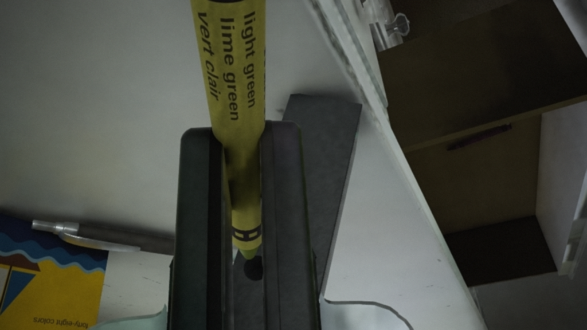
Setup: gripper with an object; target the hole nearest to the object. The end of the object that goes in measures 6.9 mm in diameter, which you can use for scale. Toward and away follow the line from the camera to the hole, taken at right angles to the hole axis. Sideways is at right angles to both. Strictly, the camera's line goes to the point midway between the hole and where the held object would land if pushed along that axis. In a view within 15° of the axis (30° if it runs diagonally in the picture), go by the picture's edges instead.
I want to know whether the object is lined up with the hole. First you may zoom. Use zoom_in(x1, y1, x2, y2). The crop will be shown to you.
zoom_in(180, 170, 310, 300)
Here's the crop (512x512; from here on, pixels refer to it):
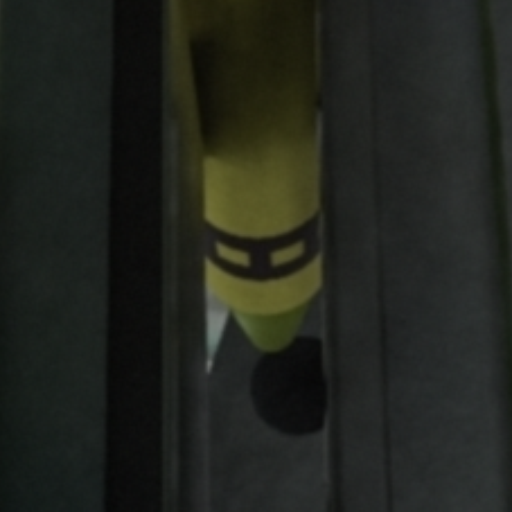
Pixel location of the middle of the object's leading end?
(272, 331)
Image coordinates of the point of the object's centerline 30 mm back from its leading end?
(255, 125)
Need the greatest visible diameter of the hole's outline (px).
103 px
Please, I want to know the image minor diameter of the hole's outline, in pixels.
96 px
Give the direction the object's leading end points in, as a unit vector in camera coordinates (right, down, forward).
[-0.06, 0.53, 0.85]
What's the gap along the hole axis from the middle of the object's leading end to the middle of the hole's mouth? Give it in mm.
22.1 mm
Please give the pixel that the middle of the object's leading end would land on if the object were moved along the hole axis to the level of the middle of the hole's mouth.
(311, 427)
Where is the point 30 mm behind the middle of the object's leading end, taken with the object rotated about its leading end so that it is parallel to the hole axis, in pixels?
(192, 132)
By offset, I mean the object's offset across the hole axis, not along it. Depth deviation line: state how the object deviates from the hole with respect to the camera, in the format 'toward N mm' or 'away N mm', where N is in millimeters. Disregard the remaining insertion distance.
toward 3.5 mm
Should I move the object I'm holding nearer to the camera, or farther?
I should move it farther.
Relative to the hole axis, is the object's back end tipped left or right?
right
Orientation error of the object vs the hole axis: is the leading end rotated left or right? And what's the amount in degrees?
left, 6°
